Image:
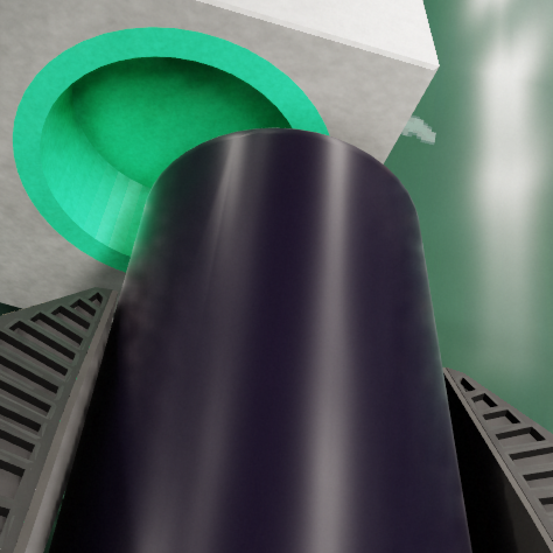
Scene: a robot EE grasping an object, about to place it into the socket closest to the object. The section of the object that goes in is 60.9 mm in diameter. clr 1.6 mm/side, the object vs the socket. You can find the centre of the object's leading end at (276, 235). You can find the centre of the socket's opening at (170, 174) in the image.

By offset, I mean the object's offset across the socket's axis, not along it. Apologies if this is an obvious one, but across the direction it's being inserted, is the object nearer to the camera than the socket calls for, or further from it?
further
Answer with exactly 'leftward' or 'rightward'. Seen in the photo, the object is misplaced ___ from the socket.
rightward
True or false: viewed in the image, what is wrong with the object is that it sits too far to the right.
True
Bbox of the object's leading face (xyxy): [143, 126, 419, 321]
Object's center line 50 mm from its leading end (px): (264, 442)
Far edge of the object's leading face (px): (256, 319)
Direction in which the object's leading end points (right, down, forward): [0.15, -0.65, 0.75]
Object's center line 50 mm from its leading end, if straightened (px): (263, 440)
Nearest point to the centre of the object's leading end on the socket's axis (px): (161, 210)
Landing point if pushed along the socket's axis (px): (279, 198)
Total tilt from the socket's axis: 1 degree
